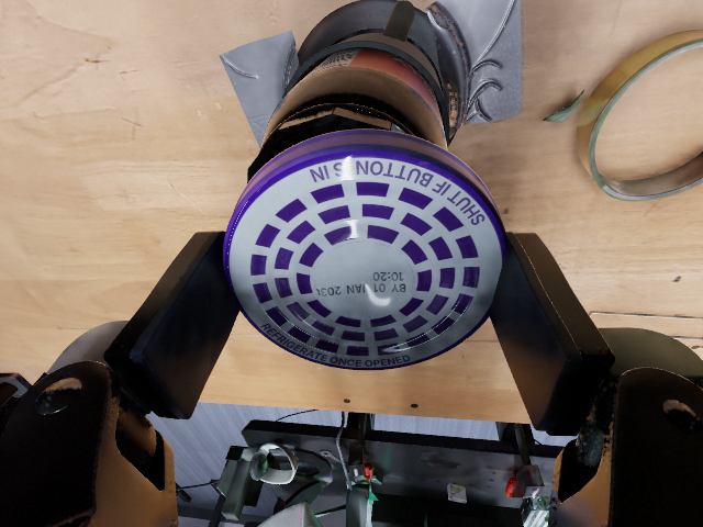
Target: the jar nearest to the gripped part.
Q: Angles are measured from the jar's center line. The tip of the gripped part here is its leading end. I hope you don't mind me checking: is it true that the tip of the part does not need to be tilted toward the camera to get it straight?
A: No

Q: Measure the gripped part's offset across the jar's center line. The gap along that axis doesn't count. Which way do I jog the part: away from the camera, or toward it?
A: away

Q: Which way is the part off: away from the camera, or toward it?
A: toward

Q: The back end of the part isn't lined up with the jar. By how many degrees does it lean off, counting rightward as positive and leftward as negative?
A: +5°

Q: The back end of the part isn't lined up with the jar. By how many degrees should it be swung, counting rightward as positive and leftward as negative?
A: -5°

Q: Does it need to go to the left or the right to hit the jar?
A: left

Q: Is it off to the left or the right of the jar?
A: right
